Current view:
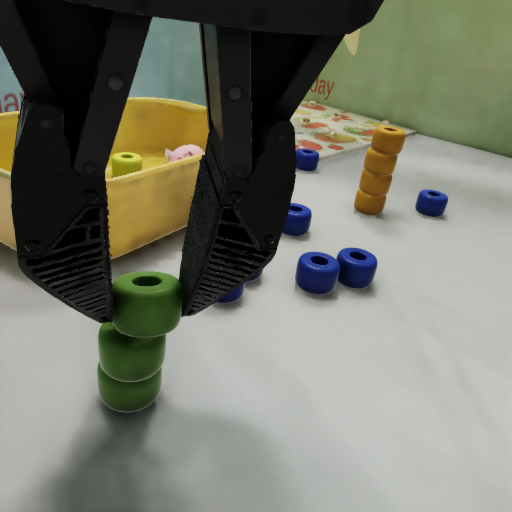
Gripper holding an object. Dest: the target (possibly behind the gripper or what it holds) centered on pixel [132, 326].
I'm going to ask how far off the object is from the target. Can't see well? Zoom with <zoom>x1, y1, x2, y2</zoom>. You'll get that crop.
<zoom>60, 240, 210, 390</zoom>
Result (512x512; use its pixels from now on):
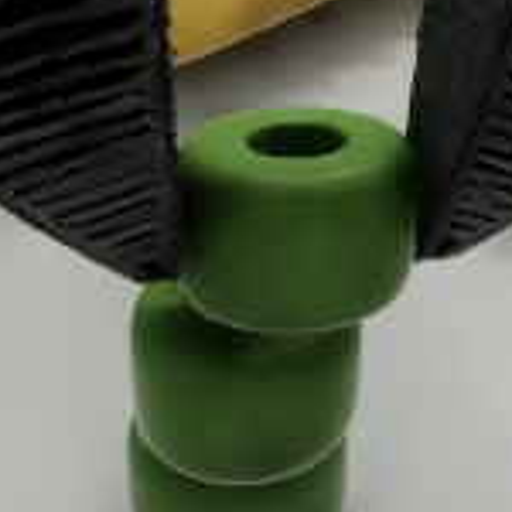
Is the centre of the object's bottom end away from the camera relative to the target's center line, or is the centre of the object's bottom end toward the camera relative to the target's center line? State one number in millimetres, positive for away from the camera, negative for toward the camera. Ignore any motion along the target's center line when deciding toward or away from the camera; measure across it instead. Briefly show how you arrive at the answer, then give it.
Lower end at (296, 287), target at (247, 296)
Gap along the axis ≈ 3.6 mm
Pushed straight on, it lands at (296, 311)
Its miss has a component of 16.2 px toward the camera
Scale that way ≈ 5.11 px/mm
Offset = 16.2 / 5.11 = 3.2 mm
Answer: -3.2
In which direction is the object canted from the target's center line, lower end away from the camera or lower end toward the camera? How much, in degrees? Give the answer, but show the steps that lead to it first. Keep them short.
Lower end at (296, 287)
10 mm back along its center line: (296, 211)
If it were straight, that would be at (297, 219)
The difference has a component of 9.9 px away from the camera
At about 4.89 px/mm, that's 9.9 / 4.89 = 2.0 mm
Its top leans asin(2.0 / 10) = 12° that way, so its lower end points toward the camera
Answer: 12° toward
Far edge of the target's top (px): (248, 233)
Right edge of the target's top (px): (356, 292)
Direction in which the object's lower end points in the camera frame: [-0.07, 0.95, 0.30]
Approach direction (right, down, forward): [-0.12, 0.87, 0.48]
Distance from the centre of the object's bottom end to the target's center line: 6.6 mm
